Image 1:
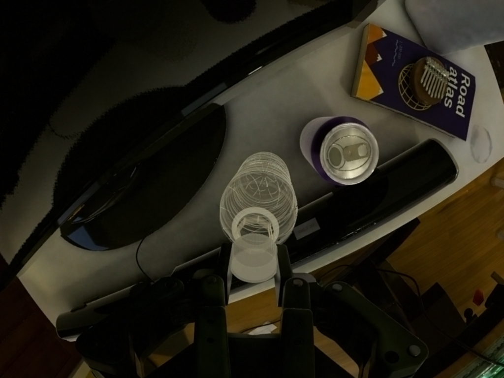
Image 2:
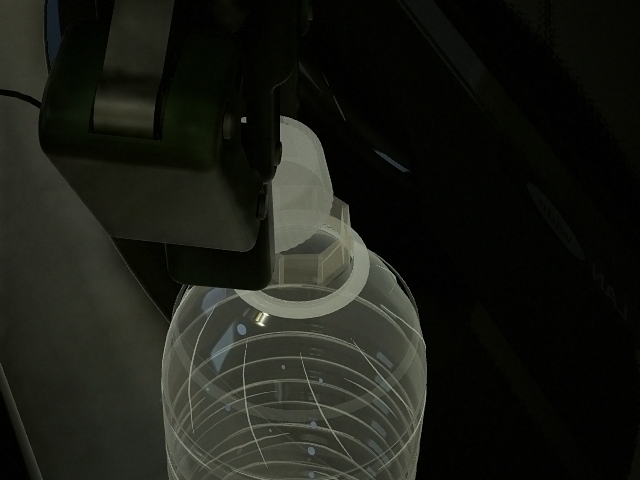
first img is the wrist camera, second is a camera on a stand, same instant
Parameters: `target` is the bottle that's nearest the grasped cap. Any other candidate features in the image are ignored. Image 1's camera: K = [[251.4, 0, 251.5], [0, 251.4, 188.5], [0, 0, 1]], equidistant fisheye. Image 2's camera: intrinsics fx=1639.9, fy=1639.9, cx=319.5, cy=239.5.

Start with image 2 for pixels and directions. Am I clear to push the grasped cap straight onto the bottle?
Not yet. Swing the grasped cap's tail end 10.2 deg right and 2.8 deg farther from the camera, pivoting on its leading end. Shift the grasped cap 7.1 mm right. Then slide it straight on.
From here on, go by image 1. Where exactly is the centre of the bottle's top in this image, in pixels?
(253,238)
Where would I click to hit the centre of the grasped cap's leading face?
(254,252)
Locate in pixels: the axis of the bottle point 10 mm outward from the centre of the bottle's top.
(252,245)
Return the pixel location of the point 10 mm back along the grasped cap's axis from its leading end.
(254,262)
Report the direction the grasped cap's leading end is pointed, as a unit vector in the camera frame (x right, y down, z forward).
[0.01, -0.43, 0.90]
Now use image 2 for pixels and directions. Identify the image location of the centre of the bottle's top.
(298,221)
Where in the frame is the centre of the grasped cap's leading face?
(266,203)
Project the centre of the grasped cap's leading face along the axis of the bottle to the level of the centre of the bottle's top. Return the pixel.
(266,220)
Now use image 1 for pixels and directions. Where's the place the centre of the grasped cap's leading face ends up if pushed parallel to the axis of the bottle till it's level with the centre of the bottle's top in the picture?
(254,248)
